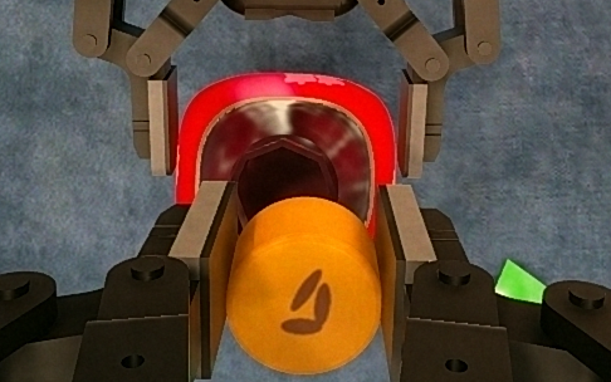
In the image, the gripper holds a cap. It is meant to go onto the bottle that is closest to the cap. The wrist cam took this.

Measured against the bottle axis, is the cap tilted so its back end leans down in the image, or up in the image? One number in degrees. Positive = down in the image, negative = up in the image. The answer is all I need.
16.9
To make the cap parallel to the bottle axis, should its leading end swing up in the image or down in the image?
down
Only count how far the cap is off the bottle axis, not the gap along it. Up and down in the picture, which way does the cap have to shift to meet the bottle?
Up
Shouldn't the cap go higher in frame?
Yes
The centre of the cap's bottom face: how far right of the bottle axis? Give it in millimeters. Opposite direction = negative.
5
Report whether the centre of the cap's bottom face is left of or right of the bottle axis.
right
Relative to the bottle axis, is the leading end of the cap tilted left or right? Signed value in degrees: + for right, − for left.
0.8
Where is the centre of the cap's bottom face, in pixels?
(305, 263)
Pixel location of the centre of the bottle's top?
(281, 197)
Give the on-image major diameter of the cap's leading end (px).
144 px
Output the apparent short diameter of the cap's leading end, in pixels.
130 px
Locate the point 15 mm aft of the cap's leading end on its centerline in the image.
(304, 300)
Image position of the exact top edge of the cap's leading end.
(305, 196)
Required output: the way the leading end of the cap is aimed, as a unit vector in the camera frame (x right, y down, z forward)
[-0.03, -0.24, 0.97]
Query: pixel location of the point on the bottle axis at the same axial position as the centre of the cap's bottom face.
(280, 200)
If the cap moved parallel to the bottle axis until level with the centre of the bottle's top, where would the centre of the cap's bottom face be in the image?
(305, 258)
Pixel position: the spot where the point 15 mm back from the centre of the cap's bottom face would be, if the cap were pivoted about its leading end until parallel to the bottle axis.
(305, 278)
